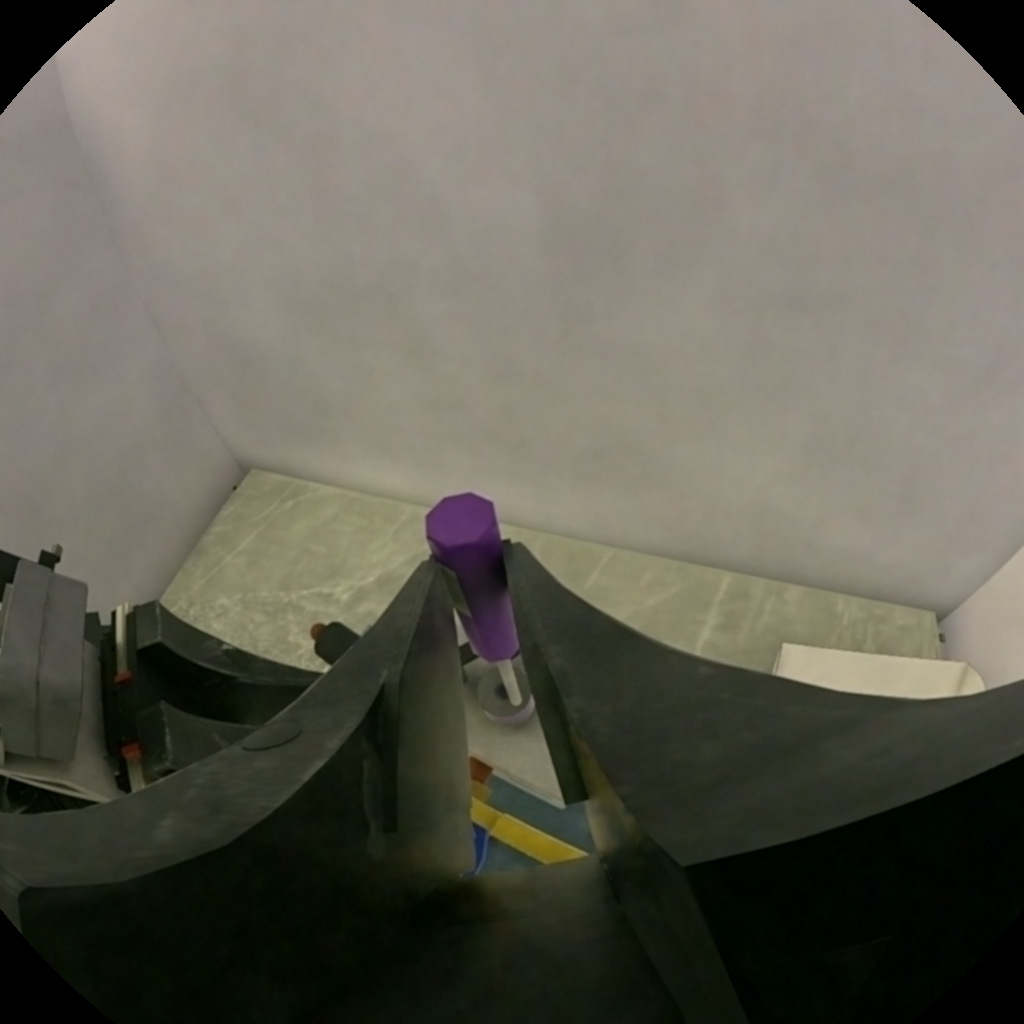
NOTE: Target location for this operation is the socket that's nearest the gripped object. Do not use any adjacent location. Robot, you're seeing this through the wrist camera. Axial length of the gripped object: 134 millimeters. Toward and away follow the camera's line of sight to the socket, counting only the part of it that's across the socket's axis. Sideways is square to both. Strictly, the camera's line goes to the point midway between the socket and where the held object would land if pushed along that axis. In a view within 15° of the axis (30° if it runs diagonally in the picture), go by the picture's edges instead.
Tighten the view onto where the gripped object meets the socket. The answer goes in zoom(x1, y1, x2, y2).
zoom(480, 650, 580, 750)
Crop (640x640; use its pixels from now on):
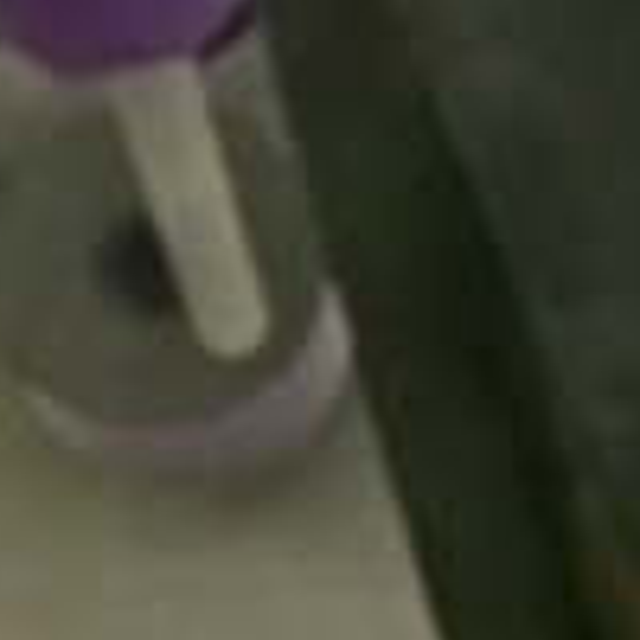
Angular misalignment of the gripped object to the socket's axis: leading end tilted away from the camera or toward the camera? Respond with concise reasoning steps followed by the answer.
If it were straight, the gripped object would be seen about 16° from end-on
It's seen about 19° from end-on
Its rear end leans 19 - 16 = 3° away from the camera, so its leading end points toward the camera
Answer: toward
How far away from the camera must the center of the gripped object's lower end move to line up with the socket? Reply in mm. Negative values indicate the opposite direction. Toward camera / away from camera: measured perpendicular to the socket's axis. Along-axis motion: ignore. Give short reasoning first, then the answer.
Leading end at (236, 339), socket at (154, 261)
Gap along the axis ≈ 8.4 mm
Pushed straight in, it lands at (246, 365)
Its miss has a component of 129.7 px toward the camera
Scale that way ≈ 11.96 px/mm
Offset = 129.7 / 11.96 = 10.8 mm
Answer: 10.8
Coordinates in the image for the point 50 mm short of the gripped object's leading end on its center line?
(154, 83)
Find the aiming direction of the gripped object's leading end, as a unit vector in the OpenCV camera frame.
[0.11, 0.67, 0.73]
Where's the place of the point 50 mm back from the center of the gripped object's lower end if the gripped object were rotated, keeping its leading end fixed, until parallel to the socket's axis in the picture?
(160, 129)
